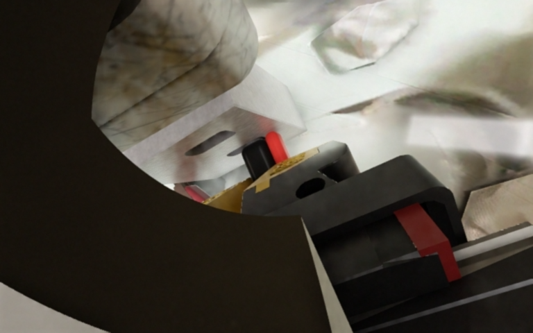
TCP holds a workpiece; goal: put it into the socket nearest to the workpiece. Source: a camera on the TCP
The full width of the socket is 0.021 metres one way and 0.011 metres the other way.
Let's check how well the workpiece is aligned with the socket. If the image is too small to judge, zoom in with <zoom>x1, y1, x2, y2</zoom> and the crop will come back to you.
<zoom>200, 110, 310, 220</zoom>
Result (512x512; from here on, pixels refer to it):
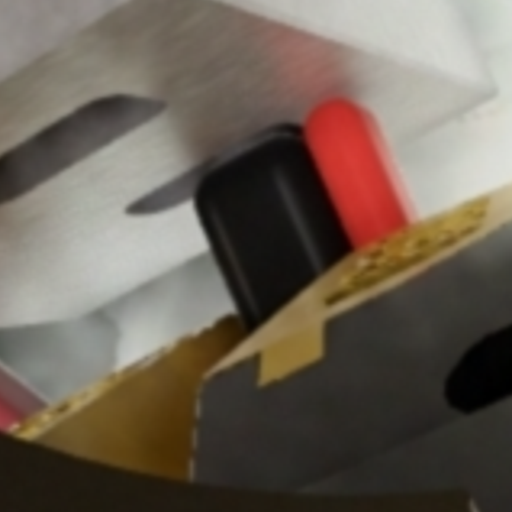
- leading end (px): (274, 137)
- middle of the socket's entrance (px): (216, 171)
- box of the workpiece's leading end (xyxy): [189, 90, 363, 180]
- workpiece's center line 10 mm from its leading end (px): (313, 228)
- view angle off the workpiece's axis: 75°
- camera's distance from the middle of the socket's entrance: 13.3 cm
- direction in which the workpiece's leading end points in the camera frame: [-0.39, -0.91, 0.16]

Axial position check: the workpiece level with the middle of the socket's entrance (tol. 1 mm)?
yes
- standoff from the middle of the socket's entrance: 0 mm
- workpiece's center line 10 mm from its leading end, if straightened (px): (313, 228)
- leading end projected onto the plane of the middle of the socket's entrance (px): (273, 136)

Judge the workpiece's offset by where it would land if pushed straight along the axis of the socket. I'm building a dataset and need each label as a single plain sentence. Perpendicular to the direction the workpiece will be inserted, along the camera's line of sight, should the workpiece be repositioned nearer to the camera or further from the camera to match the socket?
It should be repositioned further from the camera.

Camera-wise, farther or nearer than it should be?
Nearer

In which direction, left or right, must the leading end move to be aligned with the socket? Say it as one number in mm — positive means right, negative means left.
-7

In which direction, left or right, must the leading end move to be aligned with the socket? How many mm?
left, 7 mm

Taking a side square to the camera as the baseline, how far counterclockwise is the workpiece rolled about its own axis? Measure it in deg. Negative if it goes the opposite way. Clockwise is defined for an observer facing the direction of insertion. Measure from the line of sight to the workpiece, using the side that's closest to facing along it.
18

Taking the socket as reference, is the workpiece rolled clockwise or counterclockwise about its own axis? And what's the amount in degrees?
clockwise, 4°
